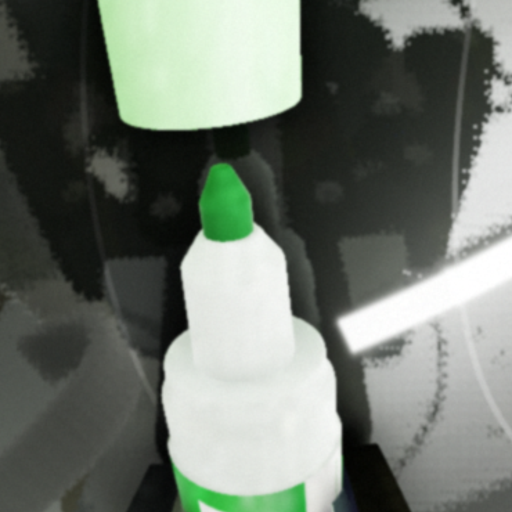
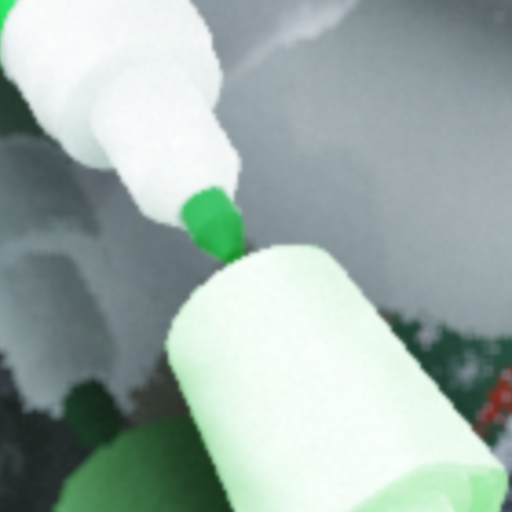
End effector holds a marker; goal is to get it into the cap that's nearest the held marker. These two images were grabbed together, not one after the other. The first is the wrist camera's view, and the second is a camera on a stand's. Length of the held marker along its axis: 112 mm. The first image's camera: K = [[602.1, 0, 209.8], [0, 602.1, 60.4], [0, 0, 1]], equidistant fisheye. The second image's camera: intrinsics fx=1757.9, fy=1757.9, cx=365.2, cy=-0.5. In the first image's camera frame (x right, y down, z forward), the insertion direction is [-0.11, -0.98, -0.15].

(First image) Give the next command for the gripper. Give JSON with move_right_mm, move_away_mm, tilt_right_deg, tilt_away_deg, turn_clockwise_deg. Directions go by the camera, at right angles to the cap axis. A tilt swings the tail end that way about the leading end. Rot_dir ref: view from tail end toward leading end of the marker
{"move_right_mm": -0.2, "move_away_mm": 1.6, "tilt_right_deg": -1, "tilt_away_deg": 0, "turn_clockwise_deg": 0}
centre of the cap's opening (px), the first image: (210, 104)
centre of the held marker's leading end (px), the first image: (220, 165)
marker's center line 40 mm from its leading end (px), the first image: (261, 491)
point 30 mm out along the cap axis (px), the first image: (243, 388)
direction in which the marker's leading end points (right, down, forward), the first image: [-0.12, -0.98, -0.14]
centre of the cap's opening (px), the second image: (255, 315)
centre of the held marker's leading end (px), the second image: (235, 257)
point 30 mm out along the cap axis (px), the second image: (113, 76)
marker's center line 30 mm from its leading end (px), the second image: (95, 27)
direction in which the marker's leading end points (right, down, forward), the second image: [0.47, 0.60, -0.64]
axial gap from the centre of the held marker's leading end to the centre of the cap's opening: 4.9 mm
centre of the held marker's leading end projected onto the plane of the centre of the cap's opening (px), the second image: (261, 300)
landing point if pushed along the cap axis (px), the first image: (213, 108)
